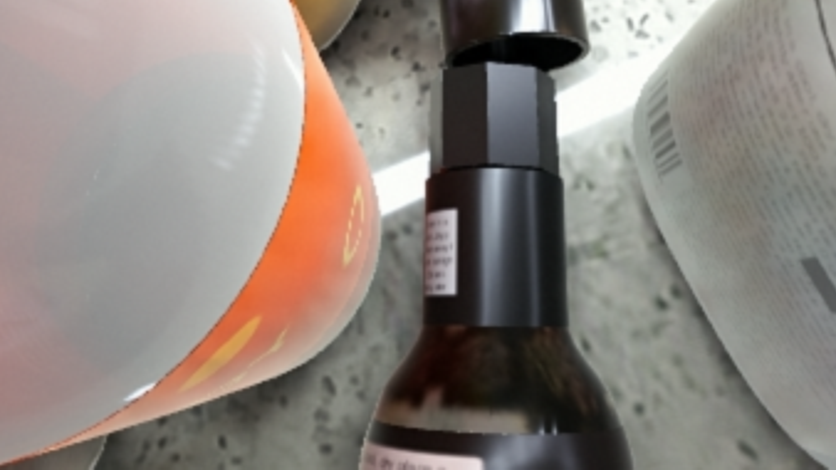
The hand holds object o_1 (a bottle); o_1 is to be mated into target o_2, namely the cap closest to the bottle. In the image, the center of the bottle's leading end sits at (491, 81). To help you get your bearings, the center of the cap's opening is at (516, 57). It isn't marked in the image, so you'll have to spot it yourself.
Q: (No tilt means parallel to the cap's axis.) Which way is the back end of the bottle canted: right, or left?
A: It's canted left.
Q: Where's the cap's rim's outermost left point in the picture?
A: (451, 64)
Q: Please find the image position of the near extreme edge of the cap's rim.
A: (515, 36)
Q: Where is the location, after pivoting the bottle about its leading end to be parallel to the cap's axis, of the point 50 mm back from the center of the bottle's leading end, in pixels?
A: (516, 316)
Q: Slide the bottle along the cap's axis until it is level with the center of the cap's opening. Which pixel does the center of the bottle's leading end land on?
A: (489, 62)
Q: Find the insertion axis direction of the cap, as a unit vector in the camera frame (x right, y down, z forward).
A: [-0.07, -0.94, 0.33]
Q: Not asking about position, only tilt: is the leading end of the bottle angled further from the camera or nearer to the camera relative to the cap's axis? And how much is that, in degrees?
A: Further, 1.9°
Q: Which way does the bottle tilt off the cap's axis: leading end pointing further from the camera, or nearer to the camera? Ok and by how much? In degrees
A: Further, 1.9°
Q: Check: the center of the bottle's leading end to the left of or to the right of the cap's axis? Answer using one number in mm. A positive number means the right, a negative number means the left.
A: -6
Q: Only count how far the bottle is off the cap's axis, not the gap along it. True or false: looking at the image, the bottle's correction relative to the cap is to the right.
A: True
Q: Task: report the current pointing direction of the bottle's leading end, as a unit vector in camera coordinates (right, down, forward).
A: [0.02, -0.93, 0.35]
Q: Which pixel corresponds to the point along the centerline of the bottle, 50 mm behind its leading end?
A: (495, 316)
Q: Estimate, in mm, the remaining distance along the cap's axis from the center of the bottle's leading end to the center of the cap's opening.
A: 5 mm
